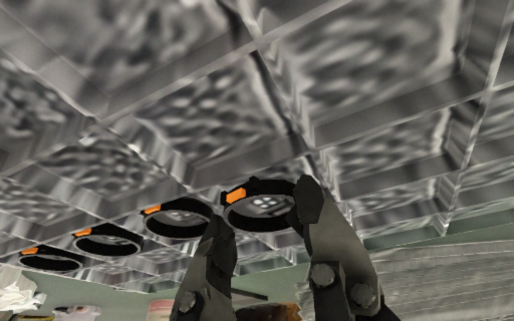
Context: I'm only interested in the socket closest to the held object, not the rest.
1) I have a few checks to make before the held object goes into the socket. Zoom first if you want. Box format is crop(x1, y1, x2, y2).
crop(90, 11, 400, 321)
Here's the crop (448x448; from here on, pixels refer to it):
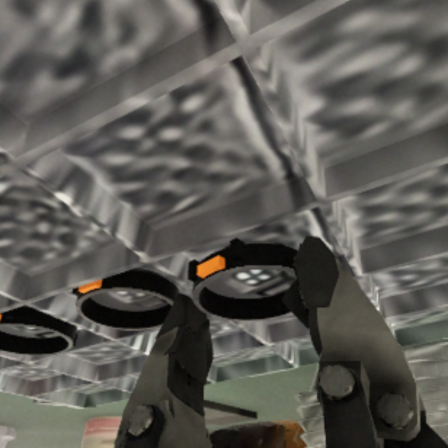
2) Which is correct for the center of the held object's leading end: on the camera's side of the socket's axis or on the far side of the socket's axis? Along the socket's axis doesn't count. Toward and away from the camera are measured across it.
Camera's side
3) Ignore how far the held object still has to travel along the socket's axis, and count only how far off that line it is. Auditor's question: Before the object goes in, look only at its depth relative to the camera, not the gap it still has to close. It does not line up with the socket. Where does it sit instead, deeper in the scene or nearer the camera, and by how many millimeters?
Nearer the camera, 5.6 mm
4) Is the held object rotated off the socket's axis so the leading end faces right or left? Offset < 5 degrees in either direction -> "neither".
neither
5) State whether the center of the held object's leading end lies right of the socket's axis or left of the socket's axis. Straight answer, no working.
Left
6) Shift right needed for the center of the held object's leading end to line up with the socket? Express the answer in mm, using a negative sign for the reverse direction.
3.7
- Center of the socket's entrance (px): (262, 268)
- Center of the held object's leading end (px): (252, 269)
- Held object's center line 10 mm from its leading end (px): (254, 293)
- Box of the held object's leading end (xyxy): [197, 238, 308, 294]
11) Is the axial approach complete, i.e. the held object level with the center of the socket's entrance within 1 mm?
No
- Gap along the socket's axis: 3.4 mm
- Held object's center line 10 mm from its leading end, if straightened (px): (254, 292)
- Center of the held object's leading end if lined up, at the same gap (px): (262, 276)
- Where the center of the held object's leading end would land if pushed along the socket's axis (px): (252, 262)
